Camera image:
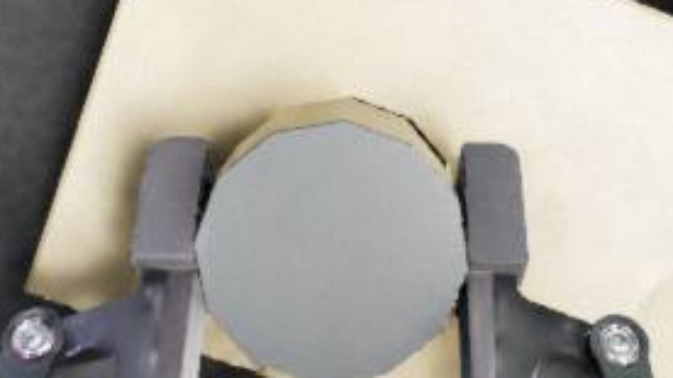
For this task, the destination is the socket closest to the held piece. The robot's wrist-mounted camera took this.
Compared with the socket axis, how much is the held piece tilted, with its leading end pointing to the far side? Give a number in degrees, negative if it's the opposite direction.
1
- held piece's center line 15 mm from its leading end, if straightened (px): [331, 243]
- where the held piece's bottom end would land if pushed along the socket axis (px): [337, 196]
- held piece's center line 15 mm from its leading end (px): [332, 240]
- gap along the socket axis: 9.8 mm
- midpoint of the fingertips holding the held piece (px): [334, 193]
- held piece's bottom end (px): [335, 212]
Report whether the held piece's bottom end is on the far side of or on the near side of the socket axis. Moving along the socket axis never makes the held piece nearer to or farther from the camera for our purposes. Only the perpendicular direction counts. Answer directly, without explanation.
near side
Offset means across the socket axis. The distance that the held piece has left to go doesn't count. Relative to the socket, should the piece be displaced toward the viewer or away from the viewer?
Away from the viewer
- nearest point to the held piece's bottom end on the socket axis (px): [337, 232]
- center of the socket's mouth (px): [339, 214]
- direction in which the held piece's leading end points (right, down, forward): [-0.01, -0.16, 0.99]
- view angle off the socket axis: 16 degrees
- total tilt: 1 degree
